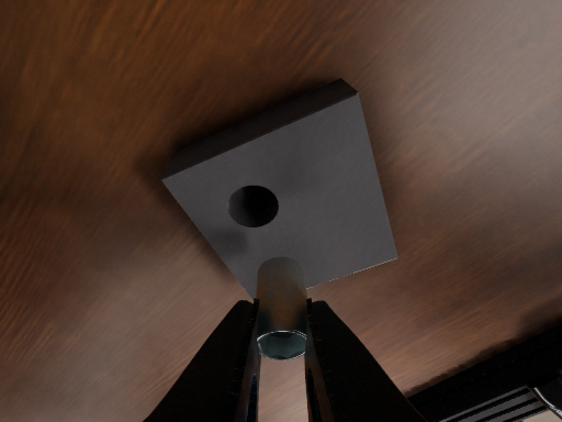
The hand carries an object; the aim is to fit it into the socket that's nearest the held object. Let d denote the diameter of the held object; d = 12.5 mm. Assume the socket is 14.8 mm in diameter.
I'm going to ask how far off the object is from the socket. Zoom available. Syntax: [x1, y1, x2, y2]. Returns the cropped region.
[130, 132, 420, 422]
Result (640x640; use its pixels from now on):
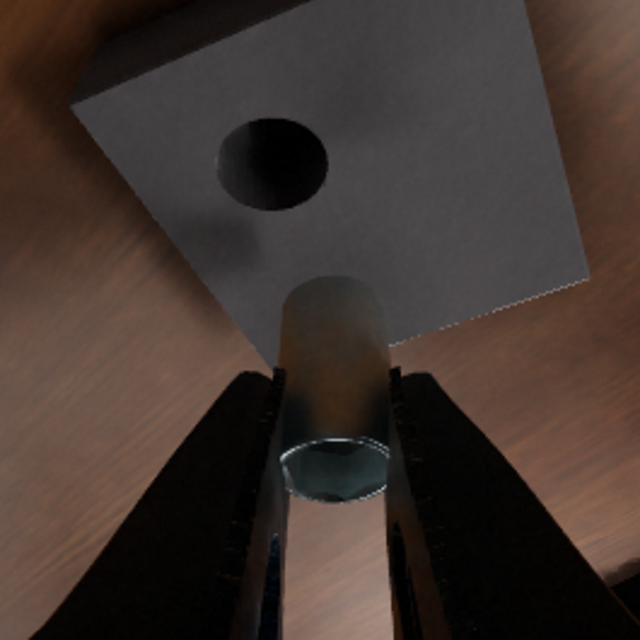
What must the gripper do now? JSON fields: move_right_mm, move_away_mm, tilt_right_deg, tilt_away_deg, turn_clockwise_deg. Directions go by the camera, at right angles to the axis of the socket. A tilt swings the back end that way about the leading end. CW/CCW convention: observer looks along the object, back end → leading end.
{"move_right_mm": -6.5, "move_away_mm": -10.1, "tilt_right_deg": 4, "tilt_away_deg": -1, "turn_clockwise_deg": 0}
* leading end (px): (333, 309)
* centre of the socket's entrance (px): (272, 166)
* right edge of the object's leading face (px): (385, 307)
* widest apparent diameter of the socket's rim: 112 px
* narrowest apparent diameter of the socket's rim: 92 px
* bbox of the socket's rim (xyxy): [215, 118, 327, 210]
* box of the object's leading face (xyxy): [282, 272, 385, 342]
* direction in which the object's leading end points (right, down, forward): [-0.01, -0.59, 0.81]
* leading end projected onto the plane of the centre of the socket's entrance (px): (324, 222)
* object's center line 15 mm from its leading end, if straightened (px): (346, 419)
